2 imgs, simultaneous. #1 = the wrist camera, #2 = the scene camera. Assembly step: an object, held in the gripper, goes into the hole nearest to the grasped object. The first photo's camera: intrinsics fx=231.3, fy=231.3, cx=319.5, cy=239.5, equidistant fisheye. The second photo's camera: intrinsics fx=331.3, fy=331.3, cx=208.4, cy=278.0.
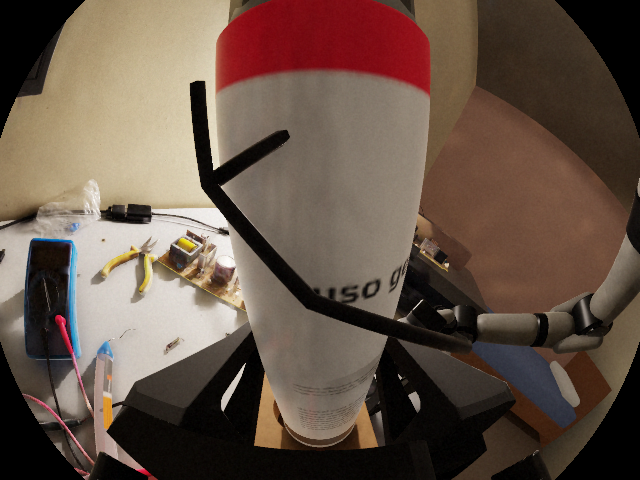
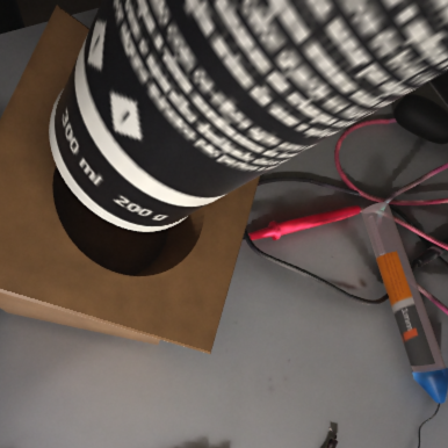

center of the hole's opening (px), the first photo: x=308, y=406
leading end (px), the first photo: x=319, y=415
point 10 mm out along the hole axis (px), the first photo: x=308, y=399
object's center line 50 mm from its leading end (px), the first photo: x=320, y=387
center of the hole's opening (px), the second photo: x=138, y=198
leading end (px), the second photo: x=134, y=155
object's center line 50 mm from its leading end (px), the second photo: x=230, y=53
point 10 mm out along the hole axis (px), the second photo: x=149, y=191
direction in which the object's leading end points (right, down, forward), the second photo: [-0.60, 0.16, 0.78]
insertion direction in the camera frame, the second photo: [-0.54, 0.03, 0.84]
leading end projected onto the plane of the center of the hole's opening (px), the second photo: x=129, y=159
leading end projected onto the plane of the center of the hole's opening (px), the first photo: x=319, y=417
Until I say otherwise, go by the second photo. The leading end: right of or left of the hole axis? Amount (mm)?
left, 3.2 mm
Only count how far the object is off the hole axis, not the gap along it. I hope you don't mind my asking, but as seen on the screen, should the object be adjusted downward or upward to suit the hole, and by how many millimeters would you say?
Downward, 13.1 mm
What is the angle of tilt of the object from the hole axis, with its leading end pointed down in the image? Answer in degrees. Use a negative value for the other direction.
8
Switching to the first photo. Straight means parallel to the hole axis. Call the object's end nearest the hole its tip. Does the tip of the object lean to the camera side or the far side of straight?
It leans to the far side, by 9°.
